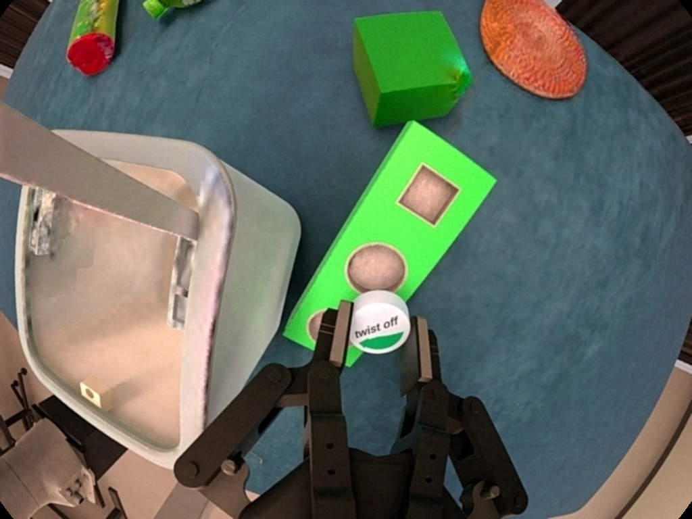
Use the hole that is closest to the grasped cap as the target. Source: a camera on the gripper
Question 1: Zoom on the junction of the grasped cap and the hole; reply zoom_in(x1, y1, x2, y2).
zoom_in(280, 210, 460, 390)
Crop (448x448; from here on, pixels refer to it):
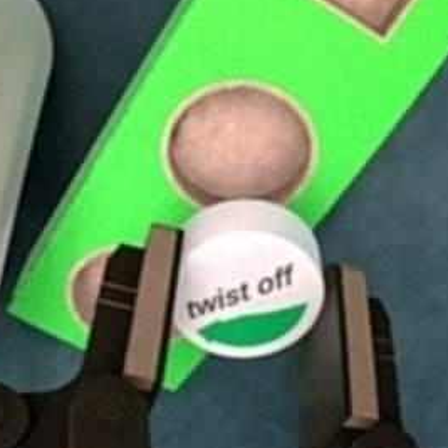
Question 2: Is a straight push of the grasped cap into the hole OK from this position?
Not yet. Swing the grasped cap's tail end 3 degrees left and 2 degrees away from the camera, pivoting on its leading end. Move the grasped cap 0.8 mm left and 13.1 mm toward the camera. Then push it straight in.
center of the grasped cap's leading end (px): (243, 265)
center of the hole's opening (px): (239, 153)
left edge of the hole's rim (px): (167, 153)
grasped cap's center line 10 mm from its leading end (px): (245, 293)
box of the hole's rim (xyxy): [167, 86, 311, 214]
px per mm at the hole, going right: 4.2
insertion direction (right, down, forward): [0.09, -0.43, 0.90]
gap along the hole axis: 26.8 mm
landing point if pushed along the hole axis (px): (243, 200)
